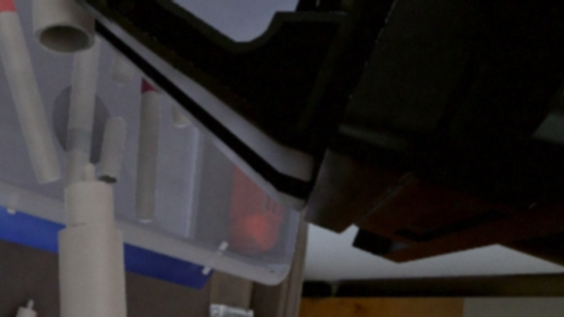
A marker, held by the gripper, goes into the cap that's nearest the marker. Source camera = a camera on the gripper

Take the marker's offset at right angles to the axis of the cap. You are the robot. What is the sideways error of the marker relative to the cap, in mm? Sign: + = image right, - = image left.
+5 mm
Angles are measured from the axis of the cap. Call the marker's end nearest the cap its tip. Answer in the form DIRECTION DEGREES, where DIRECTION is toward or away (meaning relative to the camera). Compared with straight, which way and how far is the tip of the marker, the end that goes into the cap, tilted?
away 9.7
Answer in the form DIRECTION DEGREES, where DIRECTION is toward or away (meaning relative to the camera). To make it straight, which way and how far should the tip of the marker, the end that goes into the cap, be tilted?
toward 9.7
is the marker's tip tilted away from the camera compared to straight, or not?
yes
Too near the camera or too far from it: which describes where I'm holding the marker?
Too near the camera.
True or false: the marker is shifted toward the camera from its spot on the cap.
True
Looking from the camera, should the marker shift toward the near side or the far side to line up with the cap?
Far side
